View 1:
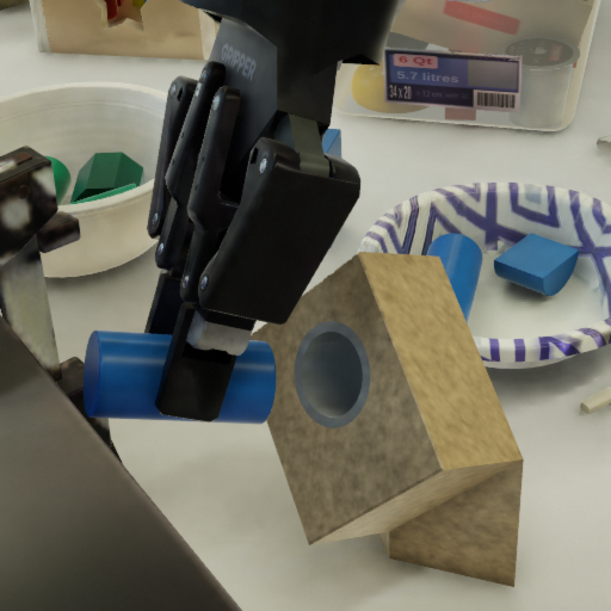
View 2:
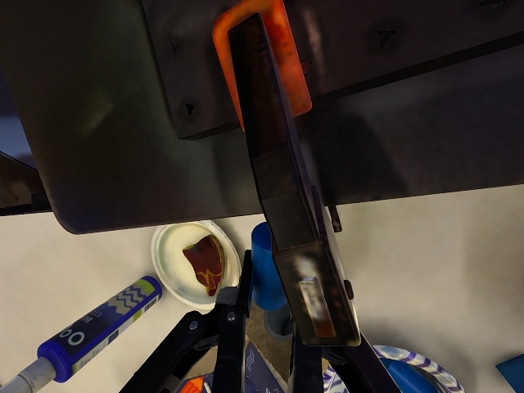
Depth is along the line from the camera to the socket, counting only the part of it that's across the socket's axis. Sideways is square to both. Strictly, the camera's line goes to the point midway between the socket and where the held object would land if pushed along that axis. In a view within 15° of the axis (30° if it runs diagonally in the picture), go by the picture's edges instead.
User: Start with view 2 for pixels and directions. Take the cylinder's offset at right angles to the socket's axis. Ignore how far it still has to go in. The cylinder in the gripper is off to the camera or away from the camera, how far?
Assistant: Away from the camera, 1.7 mm.

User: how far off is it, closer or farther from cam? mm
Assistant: farther, 1.7 mm

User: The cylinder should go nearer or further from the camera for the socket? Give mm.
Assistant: Nearer, 1.7 mm.

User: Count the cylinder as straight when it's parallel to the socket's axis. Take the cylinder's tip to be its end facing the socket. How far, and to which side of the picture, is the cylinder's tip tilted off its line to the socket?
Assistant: 22° to the left

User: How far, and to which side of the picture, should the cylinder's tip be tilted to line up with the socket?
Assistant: 22° to the right

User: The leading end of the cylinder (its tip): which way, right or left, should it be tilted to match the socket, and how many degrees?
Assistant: Right, 22°
